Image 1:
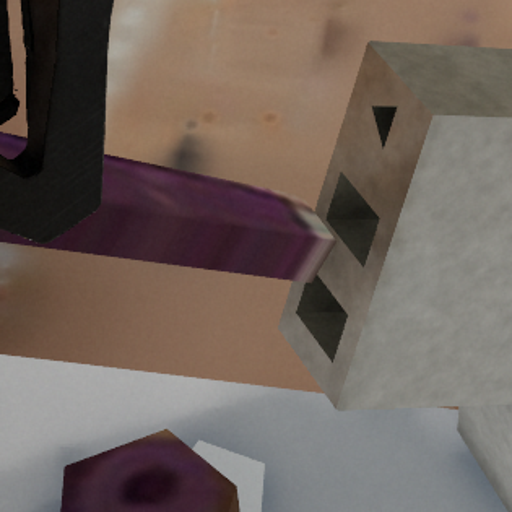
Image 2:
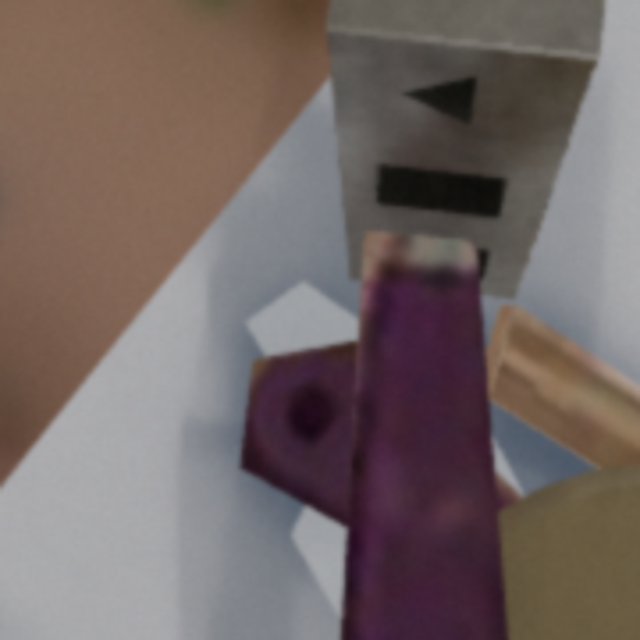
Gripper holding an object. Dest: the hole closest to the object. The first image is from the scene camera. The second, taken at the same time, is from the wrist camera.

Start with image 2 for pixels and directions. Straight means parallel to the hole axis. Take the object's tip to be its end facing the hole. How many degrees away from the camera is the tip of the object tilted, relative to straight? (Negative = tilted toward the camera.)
13°
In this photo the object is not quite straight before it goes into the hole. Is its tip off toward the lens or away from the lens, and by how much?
Away from the lens, 13°
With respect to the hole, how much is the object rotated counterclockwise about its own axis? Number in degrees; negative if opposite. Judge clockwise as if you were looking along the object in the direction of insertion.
-3
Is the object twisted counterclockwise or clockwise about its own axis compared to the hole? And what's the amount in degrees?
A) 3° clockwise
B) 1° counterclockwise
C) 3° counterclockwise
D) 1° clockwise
A
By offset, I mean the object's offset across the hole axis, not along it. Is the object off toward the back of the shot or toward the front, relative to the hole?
Toward the back
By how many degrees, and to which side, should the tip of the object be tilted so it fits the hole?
7° to the right
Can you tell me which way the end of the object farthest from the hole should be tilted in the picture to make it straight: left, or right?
Left
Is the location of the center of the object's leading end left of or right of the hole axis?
Left
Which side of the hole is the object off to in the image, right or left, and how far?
Left, 1.7 mm
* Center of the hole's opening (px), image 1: (352, 219)
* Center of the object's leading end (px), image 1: (308, 239)
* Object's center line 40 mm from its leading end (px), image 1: (126, 207)
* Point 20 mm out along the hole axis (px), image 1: (249, 217)
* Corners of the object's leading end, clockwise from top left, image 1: (301, 195), (340, 242), (315, 283), (277, 236)
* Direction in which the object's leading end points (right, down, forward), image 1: [0.68, 0.17, 0.72]
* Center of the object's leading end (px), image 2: (417, 255)
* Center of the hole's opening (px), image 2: (439, 191)
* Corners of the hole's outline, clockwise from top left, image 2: (374, 163), (508, 179), (499, 218), (375, 203)
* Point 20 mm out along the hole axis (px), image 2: (418, 346)
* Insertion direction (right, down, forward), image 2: [0.14, -0.98, 0.17]
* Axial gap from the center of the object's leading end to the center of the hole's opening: 6.3 mm
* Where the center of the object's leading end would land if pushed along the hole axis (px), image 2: (423, 210)
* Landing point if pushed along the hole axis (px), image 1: (339, 239)
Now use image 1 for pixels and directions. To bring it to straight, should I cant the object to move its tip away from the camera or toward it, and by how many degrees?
Tip toward the camera, 13°
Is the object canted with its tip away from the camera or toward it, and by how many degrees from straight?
Tip away from the camera, 13°
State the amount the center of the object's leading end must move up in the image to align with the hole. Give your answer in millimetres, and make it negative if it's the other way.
+3.6
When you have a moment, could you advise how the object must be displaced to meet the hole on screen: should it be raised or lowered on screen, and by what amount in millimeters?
Raised, 3.6 mm
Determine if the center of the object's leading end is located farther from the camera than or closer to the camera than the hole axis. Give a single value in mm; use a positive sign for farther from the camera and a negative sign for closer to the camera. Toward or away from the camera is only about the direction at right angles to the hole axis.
+4.3
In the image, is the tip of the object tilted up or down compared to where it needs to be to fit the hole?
down
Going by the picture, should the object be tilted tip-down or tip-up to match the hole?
tip-up
